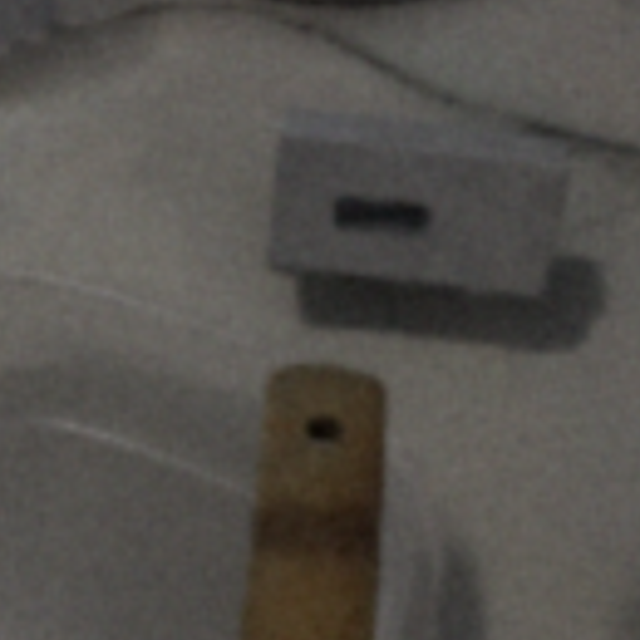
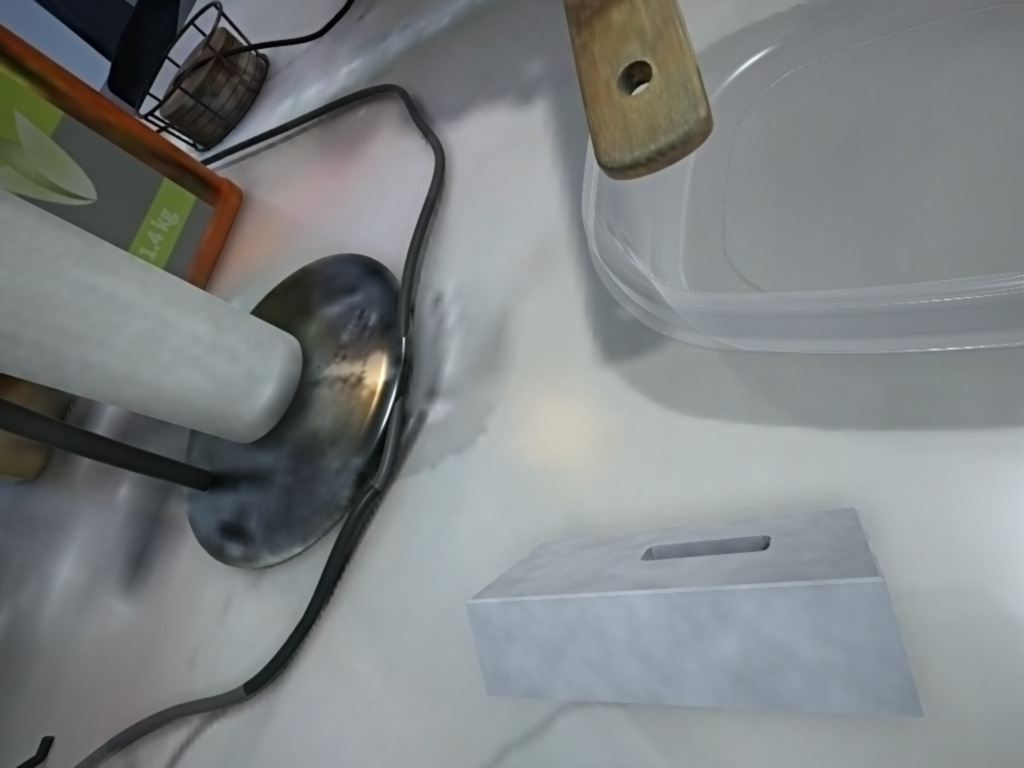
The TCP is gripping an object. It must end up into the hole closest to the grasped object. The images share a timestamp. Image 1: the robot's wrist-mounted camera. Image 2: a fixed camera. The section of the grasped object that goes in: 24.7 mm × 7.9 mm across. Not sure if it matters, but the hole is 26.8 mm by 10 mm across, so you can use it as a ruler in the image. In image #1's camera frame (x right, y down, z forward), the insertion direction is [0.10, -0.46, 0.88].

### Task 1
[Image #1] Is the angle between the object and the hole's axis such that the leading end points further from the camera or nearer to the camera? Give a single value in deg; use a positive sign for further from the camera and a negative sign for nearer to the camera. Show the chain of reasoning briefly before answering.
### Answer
If it were straight, the object would be seen about 34° from end-on
It's seen about 46° from end-on
Its back end leans 46 - 34 = 12° further from the camera, so its leading end points nearer to the camera
=> -12
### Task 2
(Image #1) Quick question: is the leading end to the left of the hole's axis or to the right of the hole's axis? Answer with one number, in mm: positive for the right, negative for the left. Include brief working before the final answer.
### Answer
Leading end at (327, 374), hole at (382, 218)
Gap along the axis ≈ 82.1 mm
Pushed straight in, it lands at (339, 207)
Its miss has a component of 43.0 px to the left
Scale that way ≈ 3.62 px/mm
Offset = 43.0 / 3.62 = 11.9 mm
=> -11.9
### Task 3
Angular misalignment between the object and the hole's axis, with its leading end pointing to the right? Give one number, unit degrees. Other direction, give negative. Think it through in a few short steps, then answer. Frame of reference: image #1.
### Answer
Leading end at (327, 374)
50 mm back along its center line: (311, 570)
If it were straight, that would be at (314, 531)
The difference has a component of 2.4 px to the left
At about 5.6 px/mm, that's 2.4 / 5.6 = 0.4 mm
Its back end leans asin(0.4 / 50) = 0° that way
=> 0
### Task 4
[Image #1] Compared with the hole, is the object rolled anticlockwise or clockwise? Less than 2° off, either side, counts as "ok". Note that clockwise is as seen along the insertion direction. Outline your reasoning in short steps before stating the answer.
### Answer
Across its leading end, its midline runs from (287, 369) to (367, 378)
Matched to the hole, that would run from (287, 369) to (367, 378)
So it's rolled about 0°
=> ok
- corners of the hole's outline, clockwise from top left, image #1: (336, 196), (432, 207), (427, 239), (332, 228)
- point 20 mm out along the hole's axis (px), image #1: (382, 251)
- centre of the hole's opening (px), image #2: (703, 548)
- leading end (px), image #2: (659, 163)
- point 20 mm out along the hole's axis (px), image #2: (679, 458)
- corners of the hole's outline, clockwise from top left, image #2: (649, 546), (771, 534), (768, 550), (638, 561)
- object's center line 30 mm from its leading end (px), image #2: (630, 50)
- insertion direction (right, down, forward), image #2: [0.24, 0.97, -0.06]
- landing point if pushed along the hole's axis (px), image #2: (762, 545)
